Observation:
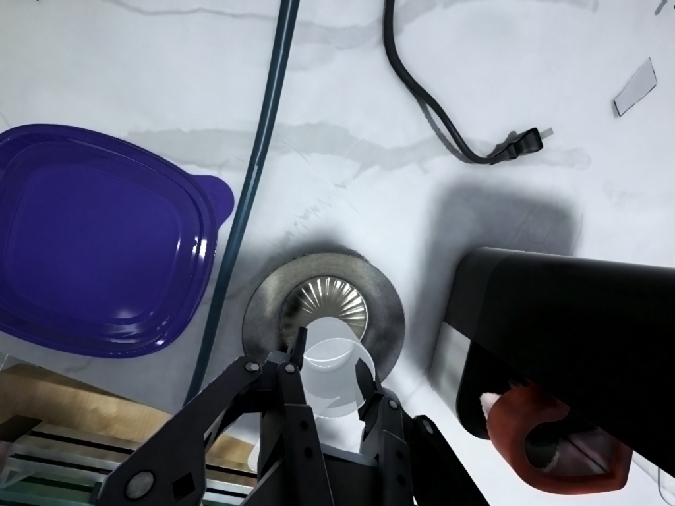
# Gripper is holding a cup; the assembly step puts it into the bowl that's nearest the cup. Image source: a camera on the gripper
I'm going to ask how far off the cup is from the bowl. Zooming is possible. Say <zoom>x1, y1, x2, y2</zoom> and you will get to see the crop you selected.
<zoom>180, 190, 470, 480</zoom>
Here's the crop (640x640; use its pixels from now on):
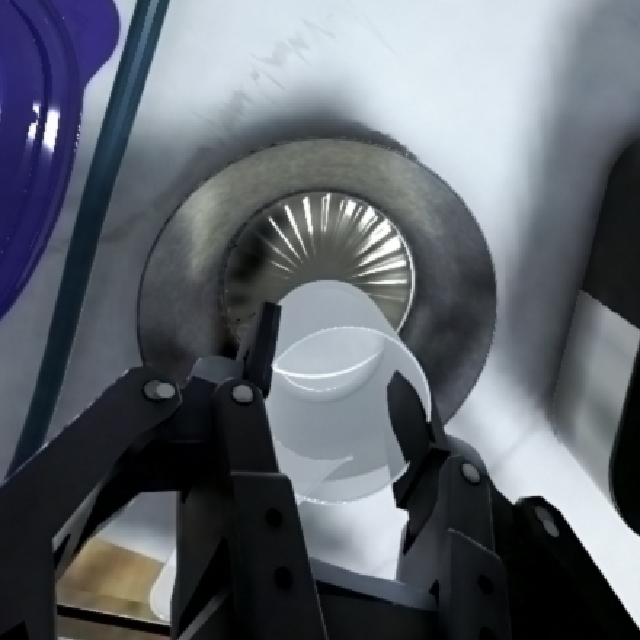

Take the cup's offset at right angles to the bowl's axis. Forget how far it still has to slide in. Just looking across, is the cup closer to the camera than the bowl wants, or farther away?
farther away

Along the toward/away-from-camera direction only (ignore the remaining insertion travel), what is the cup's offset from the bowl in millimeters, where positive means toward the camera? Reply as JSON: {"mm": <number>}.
{"mm": -6}

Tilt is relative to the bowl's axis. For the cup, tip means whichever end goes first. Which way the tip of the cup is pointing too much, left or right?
It points too much to the left.

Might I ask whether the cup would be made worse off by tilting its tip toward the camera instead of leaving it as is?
No

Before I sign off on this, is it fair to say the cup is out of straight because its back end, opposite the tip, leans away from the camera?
No
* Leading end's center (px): (324, 338)
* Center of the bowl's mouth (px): (324, 316)
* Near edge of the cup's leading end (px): (314, 280)
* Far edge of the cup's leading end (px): (333, 395)
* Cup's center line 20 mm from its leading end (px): (330, 364)
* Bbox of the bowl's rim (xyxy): [140, 140, 494, 478]
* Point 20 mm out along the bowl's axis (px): (329, 344)
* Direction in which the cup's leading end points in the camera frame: [-0.15, -0.03, 0.99]
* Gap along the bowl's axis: 4 mm
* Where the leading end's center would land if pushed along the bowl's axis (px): (323, 332)
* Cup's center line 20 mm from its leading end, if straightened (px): (328, 369)
